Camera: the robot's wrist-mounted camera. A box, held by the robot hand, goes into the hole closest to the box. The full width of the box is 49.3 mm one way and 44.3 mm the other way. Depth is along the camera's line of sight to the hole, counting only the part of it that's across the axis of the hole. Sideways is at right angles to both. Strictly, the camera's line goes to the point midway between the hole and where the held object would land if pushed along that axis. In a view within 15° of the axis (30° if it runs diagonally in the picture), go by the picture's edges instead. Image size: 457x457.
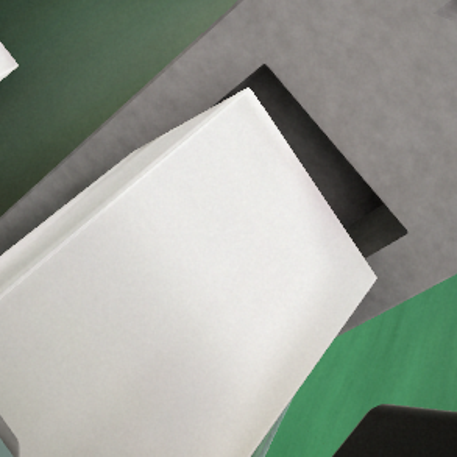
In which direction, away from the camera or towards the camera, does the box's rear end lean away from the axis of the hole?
away
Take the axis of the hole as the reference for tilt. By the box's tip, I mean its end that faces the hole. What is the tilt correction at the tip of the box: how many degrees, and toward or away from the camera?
14° away from the camera
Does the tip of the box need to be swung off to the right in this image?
No.
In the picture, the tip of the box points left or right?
right
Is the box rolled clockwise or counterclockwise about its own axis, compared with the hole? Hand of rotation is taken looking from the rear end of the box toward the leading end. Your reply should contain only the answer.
clockwise
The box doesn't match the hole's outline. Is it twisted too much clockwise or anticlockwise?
clockwise
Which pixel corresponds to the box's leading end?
(245, 211)
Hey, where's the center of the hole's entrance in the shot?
(266, 197)
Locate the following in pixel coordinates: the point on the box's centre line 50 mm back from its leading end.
(106, 352)
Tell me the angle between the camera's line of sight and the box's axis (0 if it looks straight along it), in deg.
48 degrees
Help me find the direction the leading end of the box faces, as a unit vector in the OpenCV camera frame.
[0.58, -0.48, 0.66]
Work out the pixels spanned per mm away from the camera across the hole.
3.5
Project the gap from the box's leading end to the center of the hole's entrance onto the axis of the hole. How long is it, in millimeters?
10.1 mm
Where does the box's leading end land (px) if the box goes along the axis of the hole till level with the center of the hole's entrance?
(259, 191)
